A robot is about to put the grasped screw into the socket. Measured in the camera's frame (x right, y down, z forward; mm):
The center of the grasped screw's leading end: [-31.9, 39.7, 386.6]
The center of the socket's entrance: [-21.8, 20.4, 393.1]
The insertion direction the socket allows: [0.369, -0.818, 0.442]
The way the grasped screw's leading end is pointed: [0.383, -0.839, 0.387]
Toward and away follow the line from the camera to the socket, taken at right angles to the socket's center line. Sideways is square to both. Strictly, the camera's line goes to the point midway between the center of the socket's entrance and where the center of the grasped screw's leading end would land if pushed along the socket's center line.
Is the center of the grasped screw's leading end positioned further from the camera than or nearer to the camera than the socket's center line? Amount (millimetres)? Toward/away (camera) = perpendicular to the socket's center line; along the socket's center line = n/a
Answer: further, 3.8 mm

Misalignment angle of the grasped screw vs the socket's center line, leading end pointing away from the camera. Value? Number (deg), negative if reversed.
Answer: -3.5

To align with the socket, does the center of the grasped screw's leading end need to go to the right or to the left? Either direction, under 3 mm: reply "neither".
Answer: neither
